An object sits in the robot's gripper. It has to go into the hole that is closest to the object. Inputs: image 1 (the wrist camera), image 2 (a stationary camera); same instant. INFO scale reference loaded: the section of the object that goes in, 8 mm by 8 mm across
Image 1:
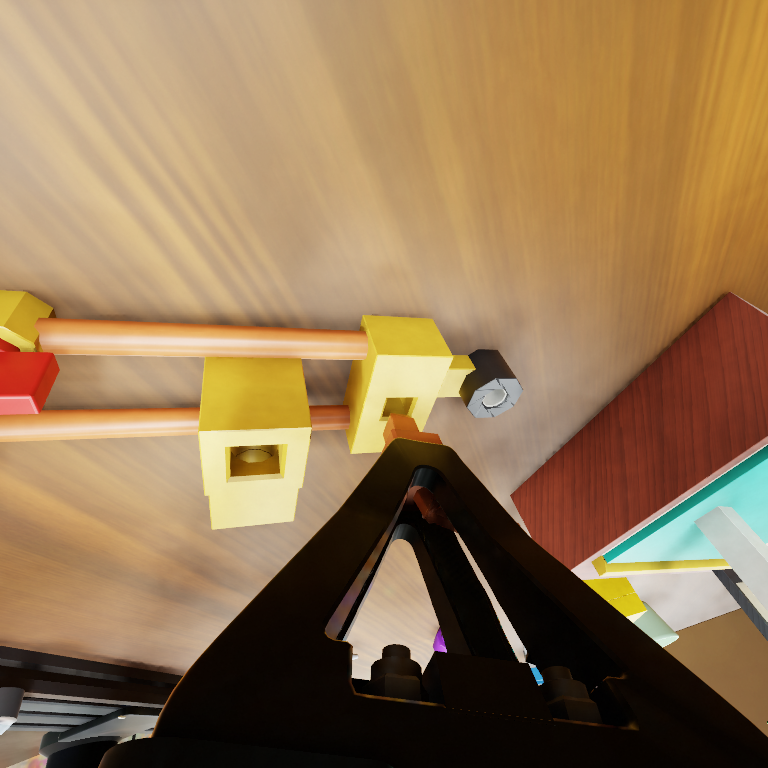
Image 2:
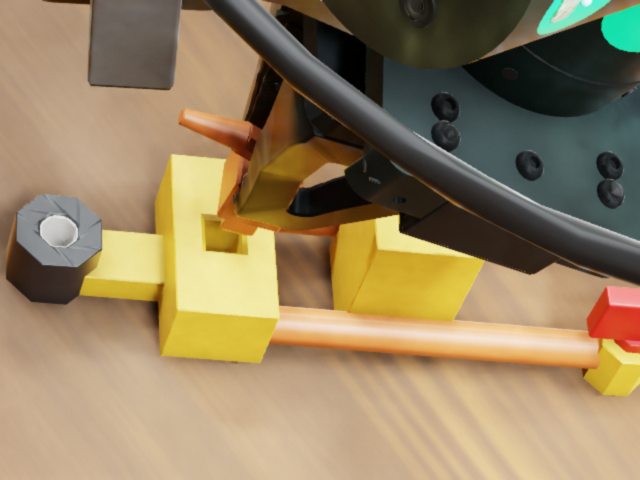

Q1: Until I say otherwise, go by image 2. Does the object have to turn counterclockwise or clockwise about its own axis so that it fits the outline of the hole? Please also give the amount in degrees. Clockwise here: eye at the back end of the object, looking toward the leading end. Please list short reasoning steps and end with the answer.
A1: Across its leading end, its midline runs from [221, 218] to [249, 225]
Matched to the hole, that would run from [221, 220] to [249, 224]
So it's rolled about 8° clockwise
Answer: Counterclockwise, 8°
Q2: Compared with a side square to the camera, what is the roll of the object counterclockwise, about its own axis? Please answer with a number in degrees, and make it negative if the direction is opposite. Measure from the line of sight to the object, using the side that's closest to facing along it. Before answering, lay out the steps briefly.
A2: Across its leading end, its midline runs from [221, 218] to [249, 225]
Square to the camera, that would run from [222, 214] to [247, 230]
So it's rolled about 22° counterclockwise
Answer: +22
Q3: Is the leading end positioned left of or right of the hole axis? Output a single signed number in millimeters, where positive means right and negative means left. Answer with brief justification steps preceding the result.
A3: Leading end at [235, 222], hole at [224, 234]
Gap along the axis ≈ 4.1 mm
Pushed straight in, it lands at [231, 232]
Its miss has a component of 5.8 px right
Scale that way ≈ 4.31 px/mm
Offset = 5.8 / 4.31 = 1.3 mm
Answer: +1.3
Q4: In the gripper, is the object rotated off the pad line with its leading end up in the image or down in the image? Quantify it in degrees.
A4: Hard to tell from this view: somewhere between 27° up and 8° down. A closer look or another angle would help.
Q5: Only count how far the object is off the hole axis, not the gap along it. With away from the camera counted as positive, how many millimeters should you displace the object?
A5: -1.3 mm
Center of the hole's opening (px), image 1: [398, 409]
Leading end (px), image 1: [396, 420]
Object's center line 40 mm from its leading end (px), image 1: [435, 527]
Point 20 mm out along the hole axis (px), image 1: [416, 459]
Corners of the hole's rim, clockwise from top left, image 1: [387, 398], [416, 398], [408, 419], [380, 419]
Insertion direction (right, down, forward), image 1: [-0.24, -0.68, 0.69]
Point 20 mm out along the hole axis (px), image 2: [243, 184]
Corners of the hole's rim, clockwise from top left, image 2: [203, 215], [243, 219], [245, 253], [205, 249]
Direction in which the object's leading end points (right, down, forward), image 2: [-0.31, 0.43, 0.85]
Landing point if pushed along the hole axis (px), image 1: [392, 411]
